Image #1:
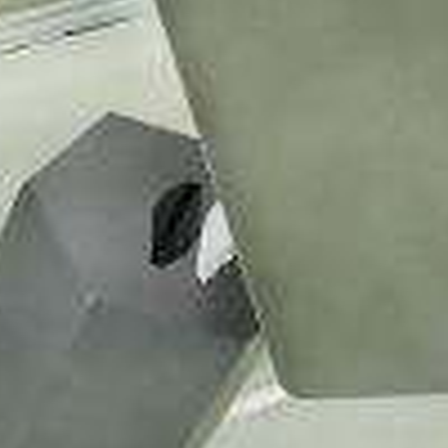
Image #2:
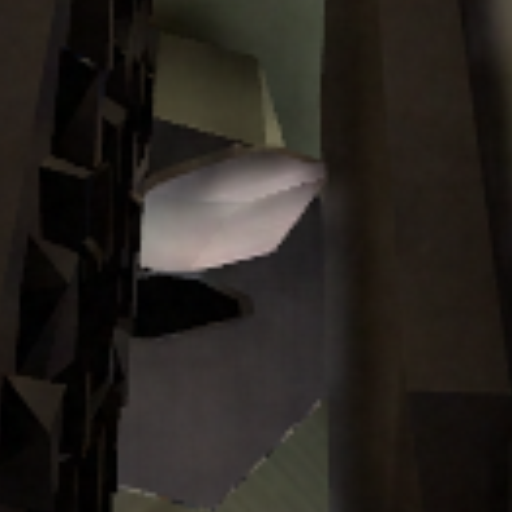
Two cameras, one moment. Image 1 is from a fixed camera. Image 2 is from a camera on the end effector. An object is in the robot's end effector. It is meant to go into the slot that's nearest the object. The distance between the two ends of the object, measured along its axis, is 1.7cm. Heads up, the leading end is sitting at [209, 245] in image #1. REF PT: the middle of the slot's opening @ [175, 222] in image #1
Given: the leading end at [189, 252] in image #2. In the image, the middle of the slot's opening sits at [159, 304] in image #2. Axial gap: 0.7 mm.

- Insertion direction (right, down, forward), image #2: [-0.07, 0.19, 0.98]
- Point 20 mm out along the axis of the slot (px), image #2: [173, 297]
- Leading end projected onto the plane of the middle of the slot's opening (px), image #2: [188, 252]
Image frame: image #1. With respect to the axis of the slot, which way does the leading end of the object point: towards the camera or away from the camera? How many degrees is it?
5° away
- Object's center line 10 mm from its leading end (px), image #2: [221, 204]
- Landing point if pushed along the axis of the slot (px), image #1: [204, 252]
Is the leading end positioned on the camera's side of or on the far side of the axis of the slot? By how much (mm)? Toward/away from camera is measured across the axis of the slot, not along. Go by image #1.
1.1 mm to the camera's side
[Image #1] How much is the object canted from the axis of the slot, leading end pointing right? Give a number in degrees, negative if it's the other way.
-9
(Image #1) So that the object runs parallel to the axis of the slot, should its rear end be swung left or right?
Left
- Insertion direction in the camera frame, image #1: [-0.40, 0.61, 0.68]
